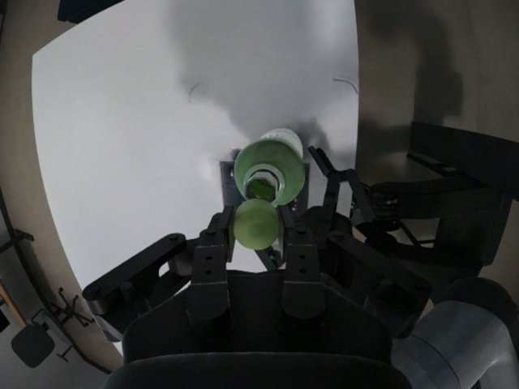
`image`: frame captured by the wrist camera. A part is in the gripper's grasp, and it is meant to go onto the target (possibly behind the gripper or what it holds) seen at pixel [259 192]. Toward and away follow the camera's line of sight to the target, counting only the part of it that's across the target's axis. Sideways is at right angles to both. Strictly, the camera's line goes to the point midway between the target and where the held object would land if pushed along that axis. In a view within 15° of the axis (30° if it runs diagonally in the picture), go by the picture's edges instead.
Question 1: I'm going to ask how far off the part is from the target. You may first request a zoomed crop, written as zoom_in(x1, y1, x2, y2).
zoom_in(180, 150, 300, 270)
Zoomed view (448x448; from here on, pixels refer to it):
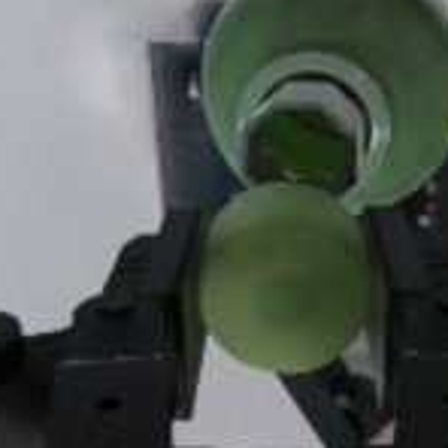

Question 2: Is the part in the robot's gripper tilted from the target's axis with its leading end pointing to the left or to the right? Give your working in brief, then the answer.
Leading end at [285, 258]
10 mm back along its center line: [285, 281]
If it were straight, that would be at [275, 283]
The difference has a component of 8.0 px to the right
At about 5.86 px/mm, that's 8.0 / 5.86 = 1.4 mm
Its tail end leans asin(1.4 / 10) = 8° that way, so its leading end points to the left
Answer: Left

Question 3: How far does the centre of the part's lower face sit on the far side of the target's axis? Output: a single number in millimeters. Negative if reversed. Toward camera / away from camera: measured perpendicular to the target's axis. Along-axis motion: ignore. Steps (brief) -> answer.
Leading end at [285, 258], target at [298, 158]
Gap along the axis ≈ 14.1 mm
Pushed straight on, it lands at [298, 227]
Its miss has a component of 63.4 px further from the camera
Scale that way ≈ 4.77 px/mm
Offset = 63.4 / 4.77 = 13.3 mm
Answer: 13.3

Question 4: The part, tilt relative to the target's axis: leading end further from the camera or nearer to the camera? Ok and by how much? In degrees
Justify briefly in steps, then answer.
Leading end at [285, 258]
10 mm back along its center line: [285, 281]
If it were straight, that would be at [275, 283]
The difference has a component of 5.7 px nearer to the camera
At about 5.11 px/mm, that's 5.7 / 5.11 = 1.1 mm
Its tail end leans asin(1.1 / 10) = 6° that way, so its leading end points further from the camera
Answer: 6° further

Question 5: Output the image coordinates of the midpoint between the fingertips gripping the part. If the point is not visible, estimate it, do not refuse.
[285, 270]

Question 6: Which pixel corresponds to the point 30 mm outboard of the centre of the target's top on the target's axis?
[267, 220]

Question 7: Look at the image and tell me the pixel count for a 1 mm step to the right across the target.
5.3

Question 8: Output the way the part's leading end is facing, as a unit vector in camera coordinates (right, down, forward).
[-0.01, -0.29, 0.96]

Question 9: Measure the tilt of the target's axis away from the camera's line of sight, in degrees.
21

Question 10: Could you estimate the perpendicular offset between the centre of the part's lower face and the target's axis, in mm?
14.3
